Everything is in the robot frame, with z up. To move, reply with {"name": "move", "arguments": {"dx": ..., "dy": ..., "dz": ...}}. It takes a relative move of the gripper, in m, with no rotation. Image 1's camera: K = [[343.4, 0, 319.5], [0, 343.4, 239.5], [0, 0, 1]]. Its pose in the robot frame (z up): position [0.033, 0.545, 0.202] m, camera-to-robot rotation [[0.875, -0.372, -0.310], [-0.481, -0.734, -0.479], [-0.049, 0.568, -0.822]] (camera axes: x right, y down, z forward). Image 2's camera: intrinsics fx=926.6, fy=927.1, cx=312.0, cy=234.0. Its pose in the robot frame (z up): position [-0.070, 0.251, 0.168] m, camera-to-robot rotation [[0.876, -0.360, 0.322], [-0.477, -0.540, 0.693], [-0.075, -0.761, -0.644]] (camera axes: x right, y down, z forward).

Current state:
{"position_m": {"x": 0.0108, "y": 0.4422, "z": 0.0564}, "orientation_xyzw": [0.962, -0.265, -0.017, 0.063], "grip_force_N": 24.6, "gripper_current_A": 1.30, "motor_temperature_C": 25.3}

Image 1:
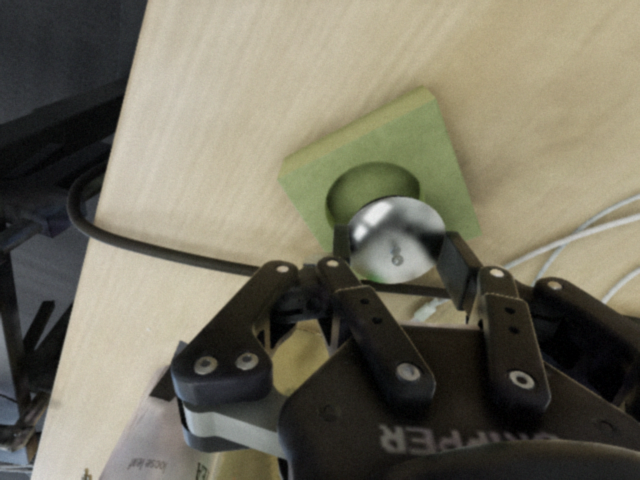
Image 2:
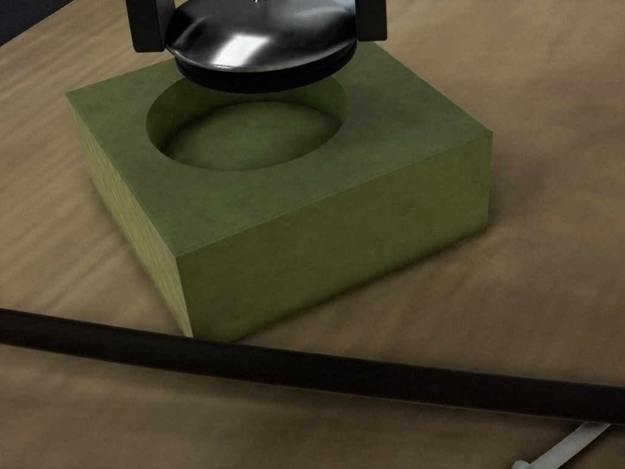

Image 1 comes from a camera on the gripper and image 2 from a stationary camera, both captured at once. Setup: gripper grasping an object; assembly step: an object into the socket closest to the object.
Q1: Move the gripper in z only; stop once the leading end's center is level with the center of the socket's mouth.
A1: {"name": "move", "arguments": {"dx": 0.0000, "dy": 0.0000, "dz": -0.0204}}
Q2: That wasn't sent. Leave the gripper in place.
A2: {"name": "move", "arguments": {"dx": 0.0000, "dy": 0.0000, "dz": 0.0000}}
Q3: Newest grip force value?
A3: 24.6 N
